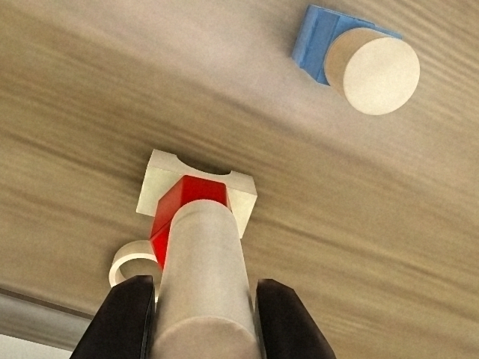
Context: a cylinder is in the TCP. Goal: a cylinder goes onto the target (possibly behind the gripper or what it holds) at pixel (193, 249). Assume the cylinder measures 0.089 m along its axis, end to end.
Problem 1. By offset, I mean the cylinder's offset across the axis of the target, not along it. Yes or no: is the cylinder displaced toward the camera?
Yes

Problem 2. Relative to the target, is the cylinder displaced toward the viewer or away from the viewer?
Toward the viewer

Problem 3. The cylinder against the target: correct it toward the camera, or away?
away

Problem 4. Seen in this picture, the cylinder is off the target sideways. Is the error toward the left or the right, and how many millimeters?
Toward the right, 4.4 mm

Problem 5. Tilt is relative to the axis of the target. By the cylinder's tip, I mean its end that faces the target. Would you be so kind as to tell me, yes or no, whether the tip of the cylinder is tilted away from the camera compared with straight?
Yes

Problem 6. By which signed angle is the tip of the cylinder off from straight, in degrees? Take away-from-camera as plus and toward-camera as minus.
+9°
